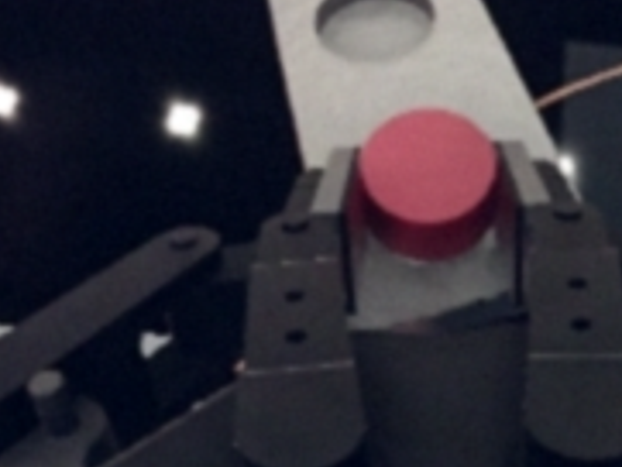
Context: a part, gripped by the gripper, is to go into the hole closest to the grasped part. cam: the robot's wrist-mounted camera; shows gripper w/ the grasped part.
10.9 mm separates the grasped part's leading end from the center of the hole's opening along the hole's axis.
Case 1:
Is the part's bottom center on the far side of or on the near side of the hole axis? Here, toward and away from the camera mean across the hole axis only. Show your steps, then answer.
Bottom at (429, 199), hole at (440, 199)
Gap along the axis ≈ 10.9 mm
Pushed straight in, it lands at (430, 221)
Its miss has a component of 21.6 px to the near side
Scale that way ≈ 3.69 px/mm
Offset = 21.6 / 3.69 = 5.9 mm
Answer: Near side
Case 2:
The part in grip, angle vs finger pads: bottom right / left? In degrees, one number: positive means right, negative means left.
0
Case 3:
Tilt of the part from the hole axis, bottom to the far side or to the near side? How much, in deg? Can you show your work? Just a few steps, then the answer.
Bottom at (429, 199)
10 mm back along its center line: (428, 177)
If it were straight, that would be at (428, 176)
The difference has a component of 0.7 px to the near side
At about 4.07 px/mm, that's 0.7 / 4.07 = 0.2 mm
Its tail end leans asin(0.2 / 10) = 1° that way, so its bottom points to the far side
Answer: 1 degree to the far side
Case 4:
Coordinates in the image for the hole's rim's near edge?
(443, 268)
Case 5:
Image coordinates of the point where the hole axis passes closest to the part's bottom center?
(439, 176)
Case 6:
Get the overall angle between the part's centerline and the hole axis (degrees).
1
